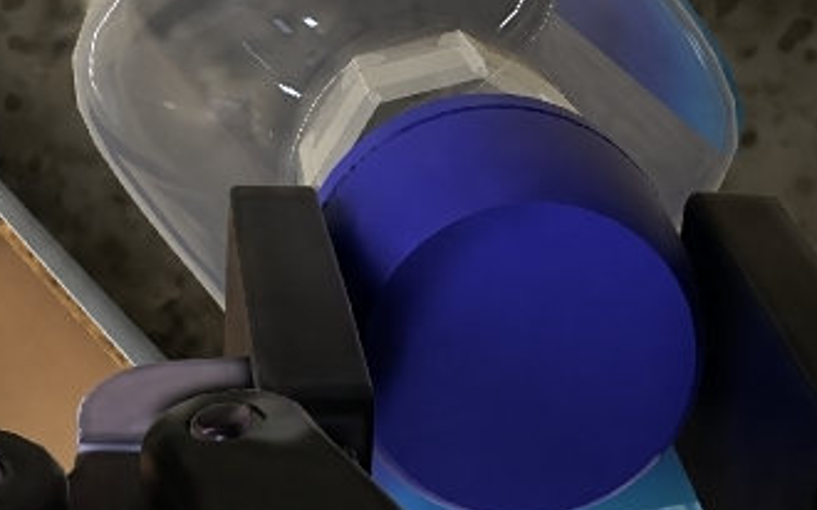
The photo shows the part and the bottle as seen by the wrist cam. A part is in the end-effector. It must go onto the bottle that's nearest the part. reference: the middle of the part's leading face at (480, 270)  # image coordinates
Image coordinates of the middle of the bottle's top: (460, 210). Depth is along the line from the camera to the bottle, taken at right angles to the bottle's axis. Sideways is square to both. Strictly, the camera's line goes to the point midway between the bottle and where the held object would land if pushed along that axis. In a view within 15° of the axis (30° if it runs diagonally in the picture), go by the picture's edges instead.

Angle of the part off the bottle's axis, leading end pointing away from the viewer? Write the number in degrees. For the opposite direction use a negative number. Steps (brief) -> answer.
If it were straight, the part would be seen about 17° from end-on
It's seen about 21° from end-on
Its tail end leans 21 - 17 = 4° away from the viewer, so its leading end points toward the viewer
Answer: -4
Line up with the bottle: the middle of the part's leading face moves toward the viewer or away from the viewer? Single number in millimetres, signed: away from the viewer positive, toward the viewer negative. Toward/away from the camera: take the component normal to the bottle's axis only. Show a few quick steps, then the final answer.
Leading end at (480, 270), bottle at (460, 210)
Gap along the axis ≈ 3.5 mm
Pushed straight on, it lands at (475, 260)
Its miss has a component of 51.2 px away from the viewer
Scale that way ≈ 11.29 px/mm
Offset = 51.2 / 11.29 = 4.5 mm
Answer: -4.5
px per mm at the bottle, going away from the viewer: 11.3
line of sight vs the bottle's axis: 15 deg
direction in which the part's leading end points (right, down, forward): [0.00, -0.22, 0.98]
